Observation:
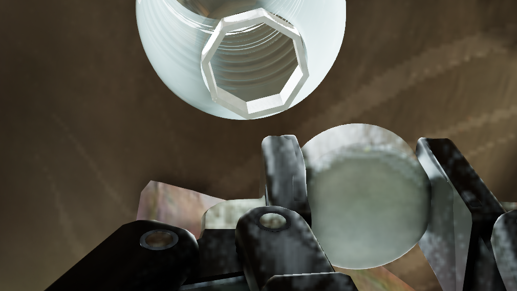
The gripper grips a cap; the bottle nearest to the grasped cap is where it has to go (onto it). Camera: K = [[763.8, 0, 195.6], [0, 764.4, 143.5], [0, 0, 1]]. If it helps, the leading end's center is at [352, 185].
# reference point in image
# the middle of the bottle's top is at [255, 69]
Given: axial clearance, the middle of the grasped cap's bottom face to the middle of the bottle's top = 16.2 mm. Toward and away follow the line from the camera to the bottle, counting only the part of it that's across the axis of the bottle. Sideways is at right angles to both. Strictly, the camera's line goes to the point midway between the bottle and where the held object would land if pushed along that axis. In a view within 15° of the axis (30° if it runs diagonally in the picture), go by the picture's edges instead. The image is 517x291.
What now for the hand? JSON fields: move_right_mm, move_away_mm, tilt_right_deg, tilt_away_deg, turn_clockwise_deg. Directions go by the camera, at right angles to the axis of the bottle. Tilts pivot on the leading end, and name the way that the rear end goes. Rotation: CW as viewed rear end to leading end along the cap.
{"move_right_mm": -11.7, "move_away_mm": -27.4, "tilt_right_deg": 1, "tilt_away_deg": -1, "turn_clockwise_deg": 0}
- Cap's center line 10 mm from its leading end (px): [360, 207]
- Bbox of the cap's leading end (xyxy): [284, 122, 420, 243]
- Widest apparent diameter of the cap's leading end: 138 px
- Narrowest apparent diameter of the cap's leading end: 119 px
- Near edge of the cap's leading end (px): [333, 126]
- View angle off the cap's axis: 29°
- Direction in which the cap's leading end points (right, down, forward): [0.02, -0.40, 0.91]
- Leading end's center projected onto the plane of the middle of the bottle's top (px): [340, 156]
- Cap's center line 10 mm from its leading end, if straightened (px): [361, 206]
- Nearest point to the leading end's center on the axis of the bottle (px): [261, 91]
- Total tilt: 2°
